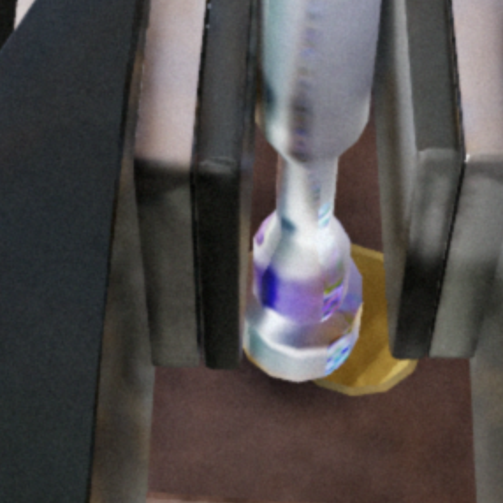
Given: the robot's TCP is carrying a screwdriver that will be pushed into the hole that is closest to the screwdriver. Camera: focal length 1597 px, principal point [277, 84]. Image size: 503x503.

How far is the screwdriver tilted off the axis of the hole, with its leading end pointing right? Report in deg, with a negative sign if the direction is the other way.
12
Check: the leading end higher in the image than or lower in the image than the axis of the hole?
lower
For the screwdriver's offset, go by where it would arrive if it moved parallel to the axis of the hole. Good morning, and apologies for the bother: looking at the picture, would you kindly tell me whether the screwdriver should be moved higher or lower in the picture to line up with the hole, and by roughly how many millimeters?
Higher, by 2.7 mm
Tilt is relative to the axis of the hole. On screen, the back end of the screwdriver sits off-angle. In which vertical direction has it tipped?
Up
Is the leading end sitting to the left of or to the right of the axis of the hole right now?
left
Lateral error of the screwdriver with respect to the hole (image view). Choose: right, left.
Left
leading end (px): [297, 324]
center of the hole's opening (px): [350, 317]
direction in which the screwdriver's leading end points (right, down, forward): [-0.01, 0.55, 0.83]
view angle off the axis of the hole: 26°
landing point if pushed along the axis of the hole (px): [286, 340]
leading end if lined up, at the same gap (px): [363, 300]
